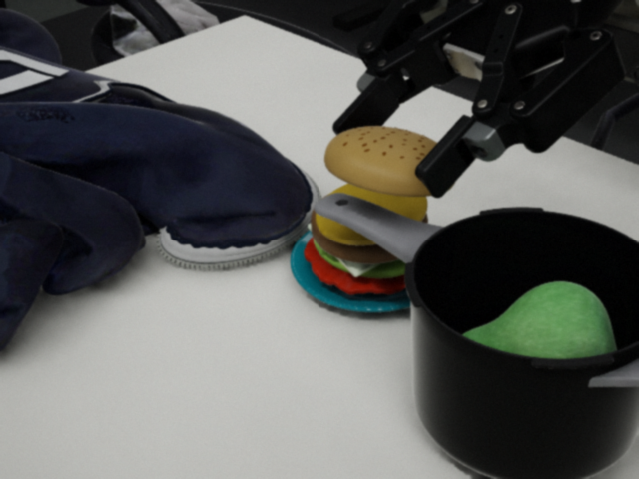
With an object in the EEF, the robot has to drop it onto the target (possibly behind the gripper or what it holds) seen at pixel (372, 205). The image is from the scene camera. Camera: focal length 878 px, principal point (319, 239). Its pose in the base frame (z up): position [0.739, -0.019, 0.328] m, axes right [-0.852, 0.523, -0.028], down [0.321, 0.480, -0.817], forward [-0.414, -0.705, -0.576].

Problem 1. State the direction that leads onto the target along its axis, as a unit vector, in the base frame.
[0.00, 0.00, -1.00]
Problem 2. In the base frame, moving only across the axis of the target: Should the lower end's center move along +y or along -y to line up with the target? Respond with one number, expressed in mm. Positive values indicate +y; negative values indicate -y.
-39.9
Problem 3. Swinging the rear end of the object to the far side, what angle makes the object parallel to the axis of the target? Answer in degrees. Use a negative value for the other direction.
-12
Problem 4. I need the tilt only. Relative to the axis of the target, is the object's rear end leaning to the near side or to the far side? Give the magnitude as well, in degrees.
far side, 12°
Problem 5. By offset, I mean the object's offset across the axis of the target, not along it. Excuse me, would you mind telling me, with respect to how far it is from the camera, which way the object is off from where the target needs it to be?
Too near the camera
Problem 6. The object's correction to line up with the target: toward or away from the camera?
Away
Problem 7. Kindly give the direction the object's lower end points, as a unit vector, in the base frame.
[0.24, 0.07, -0.97]
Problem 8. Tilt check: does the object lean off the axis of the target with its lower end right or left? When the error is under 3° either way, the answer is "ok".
left
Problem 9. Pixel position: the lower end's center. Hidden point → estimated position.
(389, 172)
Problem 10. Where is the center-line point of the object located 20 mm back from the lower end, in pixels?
(395, 135)
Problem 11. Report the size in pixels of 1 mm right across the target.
1.7
